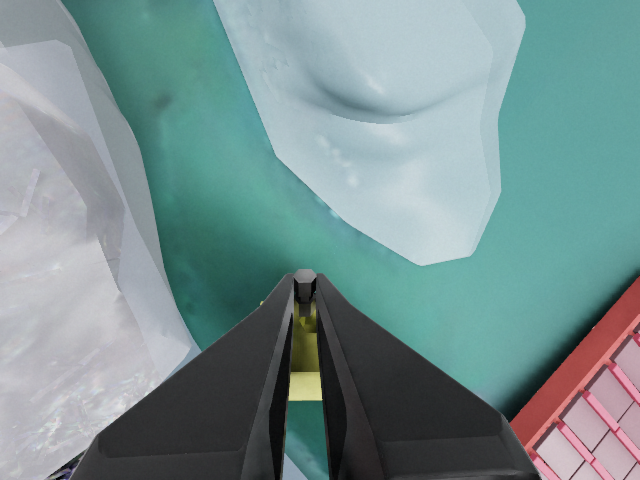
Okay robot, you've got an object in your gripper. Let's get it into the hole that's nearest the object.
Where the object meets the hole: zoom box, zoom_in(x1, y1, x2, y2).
zoom_in(240, 250, 350, 360)
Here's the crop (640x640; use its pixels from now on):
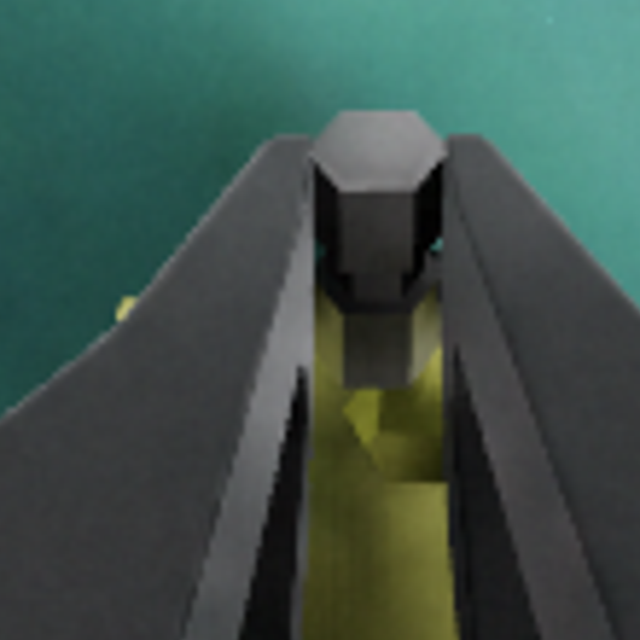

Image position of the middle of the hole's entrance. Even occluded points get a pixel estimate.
[430, 413]

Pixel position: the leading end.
[376, 349]

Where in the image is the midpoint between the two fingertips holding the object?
[377, 205]

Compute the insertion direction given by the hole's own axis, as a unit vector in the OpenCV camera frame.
[-0.11, 0.78, 0.62]

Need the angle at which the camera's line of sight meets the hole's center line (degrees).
34

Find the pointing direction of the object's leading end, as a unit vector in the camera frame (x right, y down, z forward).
[-0.04, 0.86, 0.51]

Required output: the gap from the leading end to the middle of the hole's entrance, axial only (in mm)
3.4

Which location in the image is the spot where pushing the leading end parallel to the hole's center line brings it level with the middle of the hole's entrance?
[372, 375]

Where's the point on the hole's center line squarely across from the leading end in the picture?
[434, 386]

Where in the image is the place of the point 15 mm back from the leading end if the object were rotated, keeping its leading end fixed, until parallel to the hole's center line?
[391, 219]

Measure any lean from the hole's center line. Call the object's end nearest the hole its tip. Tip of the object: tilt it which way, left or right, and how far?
5° to the left

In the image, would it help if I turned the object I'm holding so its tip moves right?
No

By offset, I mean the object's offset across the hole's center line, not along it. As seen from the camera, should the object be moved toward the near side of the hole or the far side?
near

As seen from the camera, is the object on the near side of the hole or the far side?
far

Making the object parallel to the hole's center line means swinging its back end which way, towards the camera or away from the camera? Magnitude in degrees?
8 degrees towards

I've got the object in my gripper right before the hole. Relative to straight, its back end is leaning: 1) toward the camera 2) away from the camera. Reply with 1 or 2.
2

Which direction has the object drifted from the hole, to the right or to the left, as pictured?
It has drifted to the left.
